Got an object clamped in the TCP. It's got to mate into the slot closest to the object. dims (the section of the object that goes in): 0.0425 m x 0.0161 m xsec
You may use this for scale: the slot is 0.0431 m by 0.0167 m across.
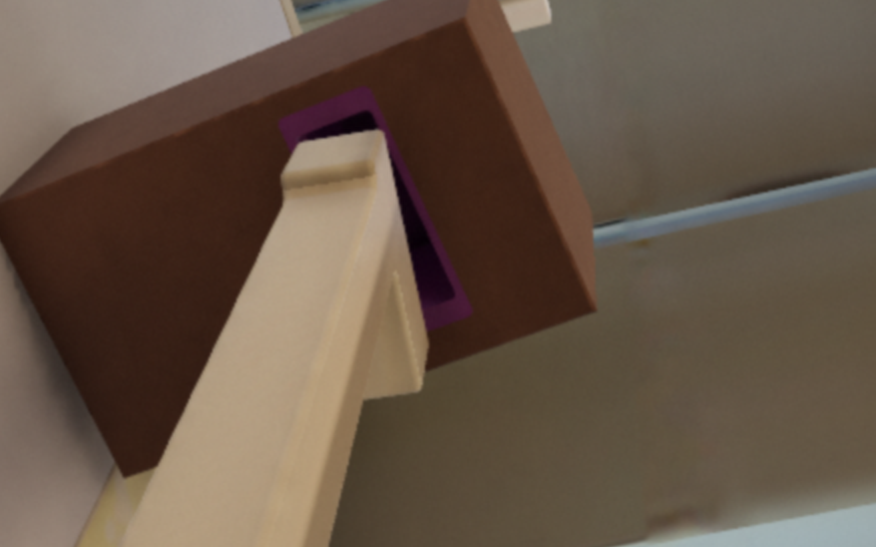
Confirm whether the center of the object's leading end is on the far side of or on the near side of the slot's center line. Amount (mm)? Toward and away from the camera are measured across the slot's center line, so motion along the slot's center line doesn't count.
6.6 mm to the near side

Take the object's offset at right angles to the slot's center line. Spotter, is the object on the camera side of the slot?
Yes

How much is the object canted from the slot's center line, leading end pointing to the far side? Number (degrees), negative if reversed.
+1

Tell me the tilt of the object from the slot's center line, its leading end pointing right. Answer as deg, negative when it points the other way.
-1

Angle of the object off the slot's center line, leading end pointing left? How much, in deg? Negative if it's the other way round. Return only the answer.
+1

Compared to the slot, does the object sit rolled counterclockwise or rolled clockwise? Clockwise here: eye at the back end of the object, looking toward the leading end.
clockwise

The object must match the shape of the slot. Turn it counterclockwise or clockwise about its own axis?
counterclockwise

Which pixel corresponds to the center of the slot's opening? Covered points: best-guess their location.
(376, 218)

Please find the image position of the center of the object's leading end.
(364, 243)

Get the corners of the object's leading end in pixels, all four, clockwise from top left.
(296, 140), (383, 126), (430, 344), (345, 356)

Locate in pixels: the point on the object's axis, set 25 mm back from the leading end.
(343, 313)

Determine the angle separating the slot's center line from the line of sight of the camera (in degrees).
26

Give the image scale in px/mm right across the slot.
5.0

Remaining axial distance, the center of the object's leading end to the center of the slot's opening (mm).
24.4 mm

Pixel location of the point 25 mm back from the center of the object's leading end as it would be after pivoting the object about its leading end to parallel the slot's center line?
(339, 314)

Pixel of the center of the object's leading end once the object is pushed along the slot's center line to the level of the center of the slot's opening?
(383, 188)
